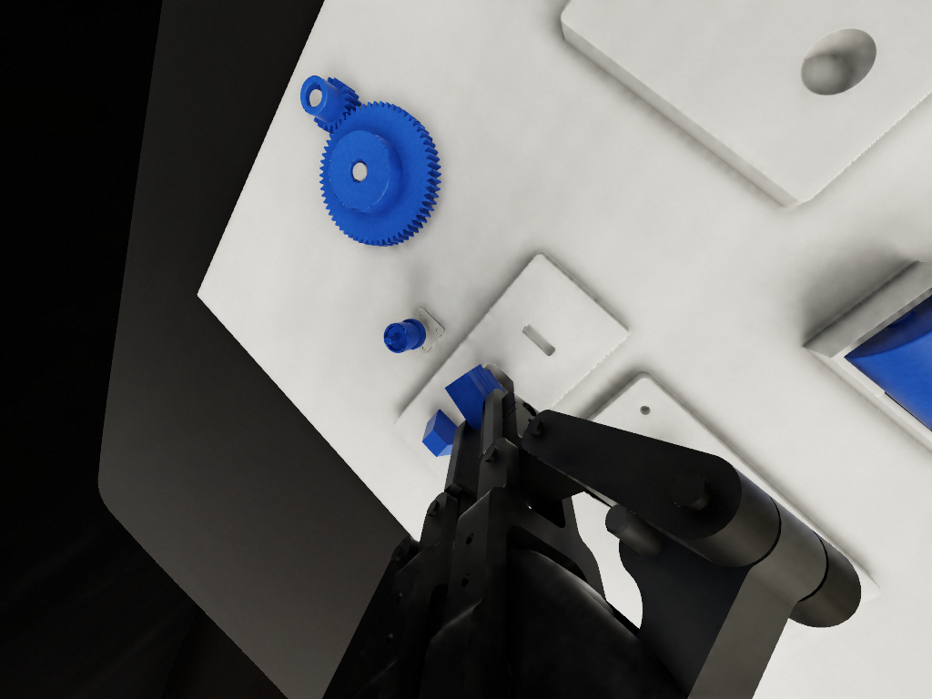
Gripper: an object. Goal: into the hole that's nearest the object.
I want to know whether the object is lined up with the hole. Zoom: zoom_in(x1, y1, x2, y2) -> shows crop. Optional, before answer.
zoom_in(450, 330, 550, 430)
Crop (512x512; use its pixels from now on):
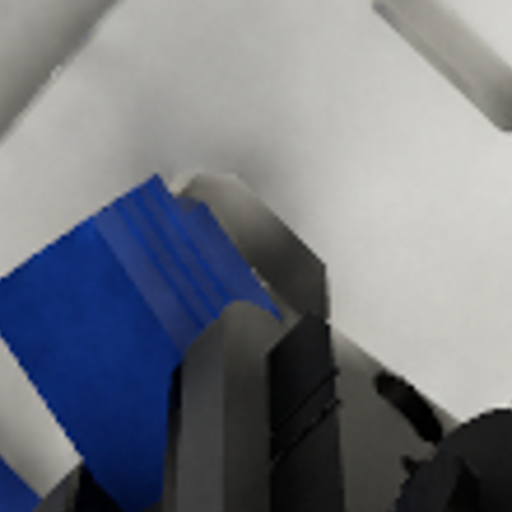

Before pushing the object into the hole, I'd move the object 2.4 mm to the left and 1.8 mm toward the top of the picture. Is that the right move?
Not yet. That move goes the wrong way. Move the object 2.4 mm to the right and 1.8 mm toward the top of the picture. Then slide it straight in.
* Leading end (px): [209, 283]
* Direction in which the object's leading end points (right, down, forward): [0.37, -0.17, 0.91]
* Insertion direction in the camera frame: [0.37, -0.18, 0.91]
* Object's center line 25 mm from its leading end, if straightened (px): [107, 370]
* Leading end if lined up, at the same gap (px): [234, 266]
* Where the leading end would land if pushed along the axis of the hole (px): [219, 274]
